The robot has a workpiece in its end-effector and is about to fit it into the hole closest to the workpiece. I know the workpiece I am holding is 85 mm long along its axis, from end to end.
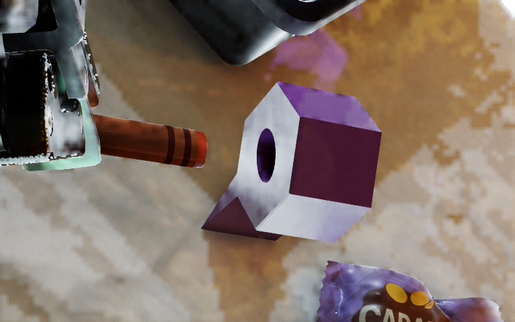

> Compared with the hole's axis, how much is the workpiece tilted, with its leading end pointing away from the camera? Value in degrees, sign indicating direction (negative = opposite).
-3.9
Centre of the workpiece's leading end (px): (203, 150)
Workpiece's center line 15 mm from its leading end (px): (154, 142)
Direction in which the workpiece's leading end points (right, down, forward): [0.93, 0.14, 0.35]

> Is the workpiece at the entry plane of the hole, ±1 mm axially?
No
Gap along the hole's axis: 19 mm
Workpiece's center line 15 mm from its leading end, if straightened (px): (155, 141)
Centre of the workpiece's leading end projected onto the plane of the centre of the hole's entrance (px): (261, 160)
